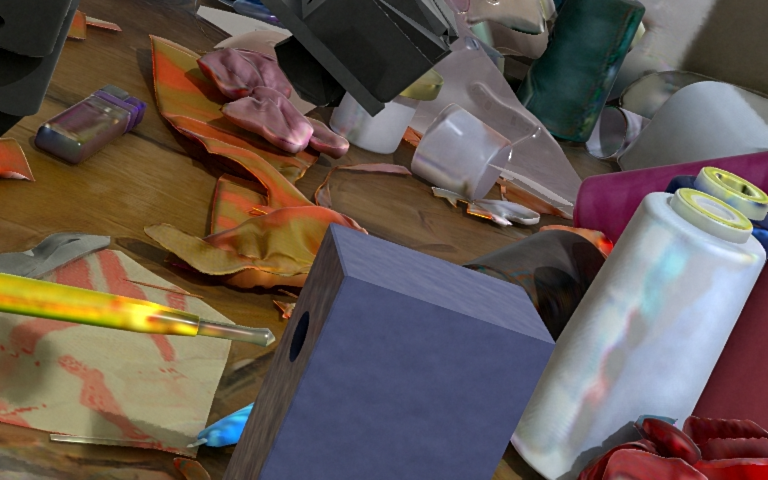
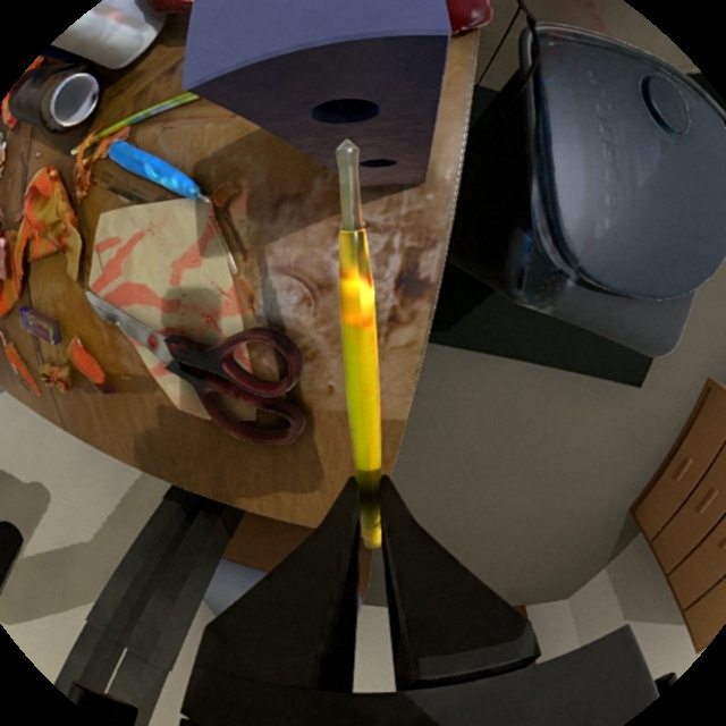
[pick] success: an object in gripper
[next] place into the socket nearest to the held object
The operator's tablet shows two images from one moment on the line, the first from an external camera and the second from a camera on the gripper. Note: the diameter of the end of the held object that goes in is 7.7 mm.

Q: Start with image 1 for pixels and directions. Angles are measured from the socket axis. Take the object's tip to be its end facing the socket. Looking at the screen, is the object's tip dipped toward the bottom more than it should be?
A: No
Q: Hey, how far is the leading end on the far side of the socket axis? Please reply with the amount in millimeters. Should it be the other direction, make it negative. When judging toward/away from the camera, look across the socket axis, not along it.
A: +1.6
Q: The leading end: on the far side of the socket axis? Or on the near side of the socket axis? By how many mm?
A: Far side, 1.6 mm
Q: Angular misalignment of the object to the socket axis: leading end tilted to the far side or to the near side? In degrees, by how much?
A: Near side, 5 deg
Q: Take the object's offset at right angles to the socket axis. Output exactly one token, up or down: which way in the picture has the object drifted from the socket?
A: down
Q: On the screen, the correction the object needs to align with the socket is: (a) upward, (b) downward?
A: (a) upward
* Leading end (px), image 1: [276, 339]
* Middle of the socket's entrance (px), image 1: [299, 336]
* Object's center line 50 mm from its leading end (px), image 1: [58, 302]
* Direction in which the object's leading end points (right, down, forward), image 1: [0.97, 0.18, 0.18]
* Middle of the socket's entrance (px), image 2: [345, 112]
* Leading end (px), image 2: [346, 138]
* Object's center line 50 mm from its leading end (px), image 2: [361, 365]
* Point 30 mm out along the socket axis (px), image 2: [354, 269]
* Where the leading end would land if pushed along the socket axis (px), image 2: [345, 117]
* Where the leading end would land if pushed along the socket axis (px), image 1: [294, 345]
